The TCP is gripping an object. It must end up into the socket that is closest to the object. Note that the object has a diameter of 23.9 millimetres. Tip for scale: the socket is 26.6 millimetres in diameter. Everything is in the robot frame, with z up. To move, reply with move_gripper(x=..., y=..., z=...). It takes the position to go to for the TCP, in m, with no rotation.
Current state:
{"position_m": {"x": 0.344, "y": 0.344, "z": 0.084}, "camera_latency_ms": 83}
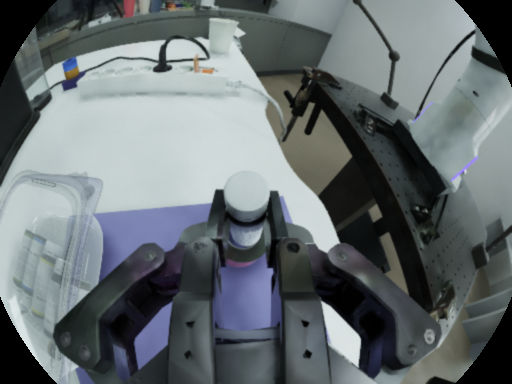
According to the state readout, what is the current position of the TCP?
{"x": 0.344, "y": 0.344, "z": 0.084}

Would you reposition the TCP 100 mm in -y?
move_gripper(x=0.344, y=0.244, z=0.084)
